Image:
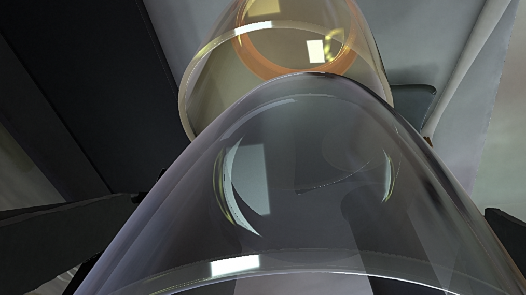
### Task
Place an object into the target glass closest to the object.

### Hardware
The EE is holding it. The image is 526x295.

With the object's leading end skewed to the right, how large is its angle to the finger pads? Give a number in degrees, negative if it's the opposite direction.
-2

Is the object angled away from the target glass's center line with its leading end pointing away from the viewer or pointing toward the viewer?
away

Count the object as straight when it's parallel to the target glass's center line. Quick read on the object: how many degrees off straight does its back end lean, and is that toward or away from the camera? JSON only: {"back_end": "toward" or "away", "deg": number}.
{"back_end": "toward", "deg": 16}

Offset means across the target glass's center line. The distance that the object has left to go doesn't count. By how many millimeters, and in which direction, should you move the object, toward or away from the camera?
8.2 mm toward the camera

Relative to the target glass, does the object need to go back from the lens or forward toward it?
Forward toward the lens, 8.2 mm.

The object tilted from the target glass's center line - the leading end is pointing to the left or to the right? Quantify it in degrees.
right, 1°

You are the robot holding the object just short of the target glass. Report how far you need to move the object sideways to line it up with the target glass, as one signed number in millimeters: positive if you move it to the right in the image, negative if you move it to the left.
-8.8 mm

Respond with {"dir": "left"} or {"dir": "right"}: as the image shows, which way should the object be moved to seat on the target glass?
{"dir": "left"}

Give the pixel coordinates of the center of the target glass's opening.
(288, 121)

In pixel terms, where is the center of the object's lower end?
(312, 160)

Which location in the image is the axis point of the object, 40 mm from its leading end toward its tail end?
(310, 248)

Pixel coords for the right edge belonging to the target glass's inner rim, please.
(386, 126)

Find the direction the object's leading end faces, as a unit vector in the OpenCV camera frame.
[-0.04, -0.36, 0.93]

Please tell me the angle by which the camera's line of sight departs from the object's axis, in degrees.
30°

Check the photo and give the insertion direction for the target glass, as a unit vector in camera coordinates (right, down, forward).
[-0.03, -0.60, 0.80]

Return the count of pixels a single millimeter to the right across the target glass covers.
3.0

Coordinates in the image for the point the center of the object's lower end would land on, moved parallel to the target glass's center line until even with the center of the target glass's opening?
(312, 140)

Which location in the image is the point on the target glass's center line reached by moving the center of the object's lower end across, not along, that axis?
(286, 140)
